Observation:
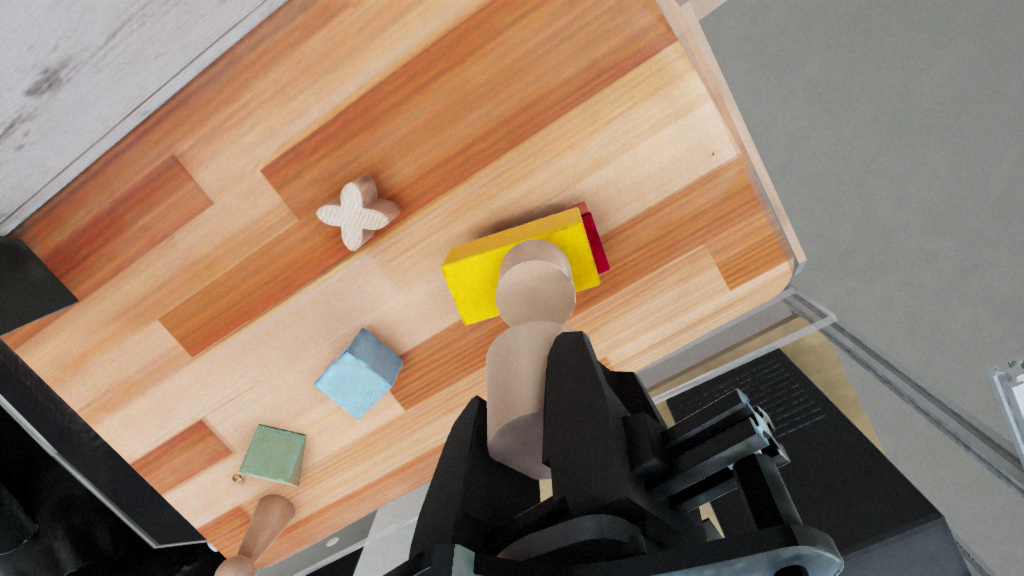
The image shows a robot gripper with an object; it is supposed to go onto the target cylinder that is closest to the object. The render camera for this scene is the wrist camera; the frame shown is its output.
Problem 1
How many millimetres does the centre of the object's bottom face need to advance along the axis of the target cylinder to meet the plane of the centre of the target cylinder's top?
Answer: 38.4 mm
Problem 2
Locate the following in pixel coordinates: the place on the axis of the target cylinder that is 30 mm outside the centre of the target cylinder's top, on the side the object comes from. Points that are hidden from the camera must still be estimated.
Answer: (535, 334)
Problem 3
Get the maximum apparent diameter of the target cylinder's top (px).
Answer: 81
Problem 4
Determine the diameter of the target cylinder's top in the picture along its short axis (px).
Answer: 75
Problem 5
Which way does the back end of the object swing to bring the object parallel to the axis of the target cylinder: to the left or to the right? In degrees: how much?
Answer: 5° left
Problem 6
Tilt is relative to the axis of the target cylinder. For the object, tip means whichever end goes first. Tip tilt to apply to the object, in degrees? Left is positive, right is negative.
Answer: -5°
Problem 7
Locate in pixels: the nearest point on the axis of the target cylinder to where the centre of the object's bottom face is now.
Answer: (536, 347)
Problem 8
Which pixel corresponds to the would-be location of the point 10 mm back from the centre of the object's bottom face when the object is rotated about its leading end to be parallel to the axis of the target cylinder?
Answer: (536, 374)
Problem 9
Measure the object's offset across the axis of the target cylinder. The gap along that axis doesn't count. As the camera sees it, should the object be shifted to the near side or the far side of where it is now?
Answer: the near side
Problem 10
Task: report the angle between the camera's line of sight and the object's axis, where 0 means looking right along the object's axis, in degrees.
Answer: 46
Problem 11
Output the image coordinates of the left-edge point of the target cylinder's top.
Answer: (494, 299)
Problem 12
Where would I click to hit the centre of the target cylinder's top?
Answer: (535, 299)
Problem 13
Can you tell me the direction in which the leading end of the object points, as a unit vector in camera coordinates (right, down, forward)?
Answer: [-0.05, -0.62, 0.78]
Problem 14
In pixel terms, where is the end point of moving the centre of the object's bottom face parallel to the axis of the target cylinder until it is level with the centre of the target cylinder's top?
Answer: (536, 307)
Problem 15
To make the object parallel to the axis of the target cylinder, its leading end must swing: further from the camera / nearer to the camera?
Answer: further
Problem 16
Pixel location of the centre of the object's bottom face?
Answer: (536, 357)
